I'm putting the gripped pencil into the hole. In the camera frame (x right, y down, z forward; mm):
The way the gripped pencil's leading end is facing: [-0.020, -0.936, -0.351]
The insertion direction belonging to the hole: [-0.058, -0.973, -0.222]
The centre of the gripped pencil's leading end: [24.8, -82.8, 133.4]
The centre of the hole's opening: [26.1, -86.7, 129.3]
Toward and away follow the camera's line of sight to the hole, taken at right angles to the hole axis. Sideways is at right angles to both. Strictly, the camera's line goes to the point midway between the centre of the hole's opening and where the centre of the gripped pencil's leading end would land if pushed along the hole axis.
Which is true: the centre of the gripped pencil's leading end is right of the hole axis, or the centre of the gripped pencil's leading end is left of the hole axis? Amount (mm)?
left, 2 mm

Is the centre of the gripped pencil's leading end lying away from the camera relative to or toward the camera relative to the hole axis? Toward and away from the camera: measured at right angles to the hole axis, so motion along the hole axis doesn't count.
away

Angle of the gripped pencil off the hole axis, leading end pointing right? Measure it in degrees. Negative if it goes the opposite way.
4

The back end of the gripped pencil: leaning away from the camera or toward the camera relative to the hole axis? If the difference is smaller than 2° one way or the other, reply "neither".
away
